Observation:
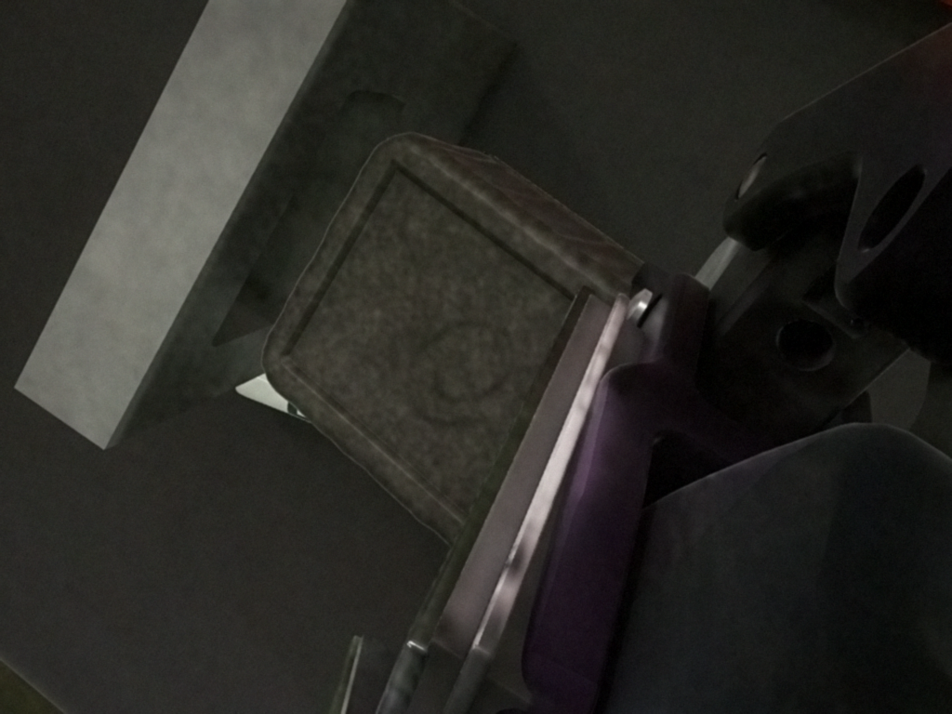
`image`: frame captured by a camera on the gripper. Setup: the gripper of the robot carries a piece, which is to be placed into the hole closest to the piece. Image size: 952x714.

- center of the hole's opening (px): (313, 217)
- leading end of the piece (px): (363, 250)
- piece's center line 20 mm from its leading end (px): (444, 315)
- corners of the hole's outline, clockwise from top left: (353, 85), (409, 98), (282, 321), (207, 350)
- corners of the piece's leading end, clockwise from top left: (377, 127), (467, 156), (351, 350), (249, 354)
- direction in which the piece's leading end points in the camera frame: [-0.73, -0.59, 0.35]
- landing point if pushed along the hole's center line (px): (290, 202)
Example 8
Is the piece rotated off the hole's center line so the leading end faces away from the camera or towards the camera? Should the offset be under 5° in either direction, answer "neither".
away
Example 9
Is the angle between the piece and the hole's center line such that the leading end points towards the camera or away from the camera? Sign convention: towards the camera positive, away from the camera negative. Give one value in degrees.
-16
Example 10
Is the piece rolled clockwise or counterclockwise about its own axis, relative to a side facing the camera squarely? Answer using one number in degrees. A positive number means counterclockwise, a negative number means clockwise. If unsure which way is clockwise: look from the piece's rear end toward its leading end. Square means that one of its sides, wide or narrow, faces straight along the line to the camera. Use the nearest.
16
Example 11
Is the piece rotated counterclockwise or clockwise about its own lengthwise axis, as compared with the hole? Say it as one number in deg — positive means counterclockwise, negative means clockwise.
1
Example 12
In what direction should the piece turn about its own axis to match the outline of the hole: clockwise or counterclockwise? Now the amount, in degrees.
1° clockwise
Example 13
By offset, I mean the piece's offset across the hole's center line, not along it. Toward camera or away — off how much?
17.7 mm toward the camera.
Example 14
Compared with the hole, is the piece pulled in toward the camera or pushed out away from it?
Pulled in
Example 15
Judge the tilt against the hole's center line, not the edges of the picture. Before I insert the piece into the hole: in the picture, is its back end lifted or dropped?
Dropped
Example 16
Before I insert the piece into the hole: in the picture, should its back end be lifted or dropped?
Lifted
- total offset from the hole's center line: 17.7 mm
